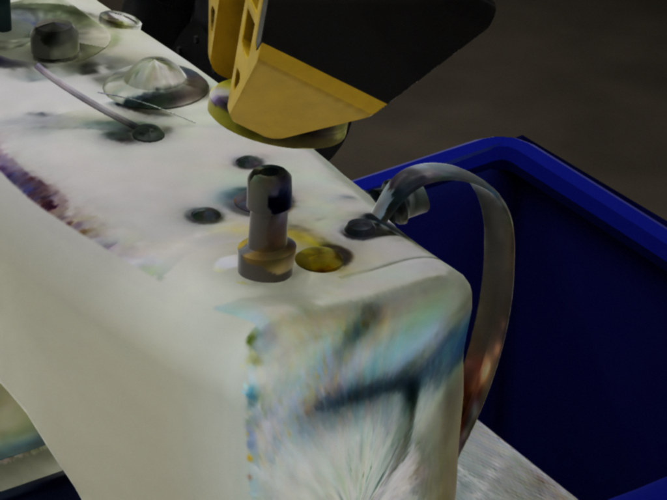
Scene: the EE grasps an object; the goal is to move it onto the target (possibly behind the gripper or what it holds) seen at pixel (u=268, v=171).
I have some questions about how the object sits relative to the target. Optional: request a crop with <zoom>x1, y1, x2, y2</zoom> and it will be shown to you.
<zoom>190, 50, 380, 240</zoom>
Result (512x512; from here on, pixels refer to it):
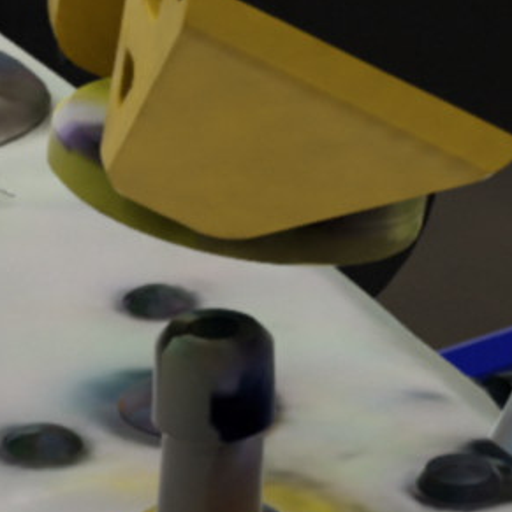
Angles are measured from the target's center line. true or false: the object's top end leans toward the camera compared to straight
false
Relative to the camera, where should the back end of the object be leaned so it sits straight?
Toward the camera
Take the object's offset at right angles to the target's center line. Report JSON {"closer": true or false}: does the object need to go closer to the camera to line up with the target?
{"closer": false}
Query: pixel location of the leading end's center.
(233, 192)
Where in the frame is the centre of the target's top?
(212, 327)
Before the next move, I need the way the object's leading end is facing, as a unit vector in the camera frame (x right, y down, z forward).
[-0.19, 0.88, 0.43]
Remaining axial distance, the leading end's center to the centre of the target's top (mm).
15.3 mm
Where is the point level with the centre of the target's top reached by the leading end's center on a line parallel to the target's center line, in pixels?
(232, 332)
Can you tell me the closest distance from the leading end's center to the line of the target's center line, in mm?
2.3 mm
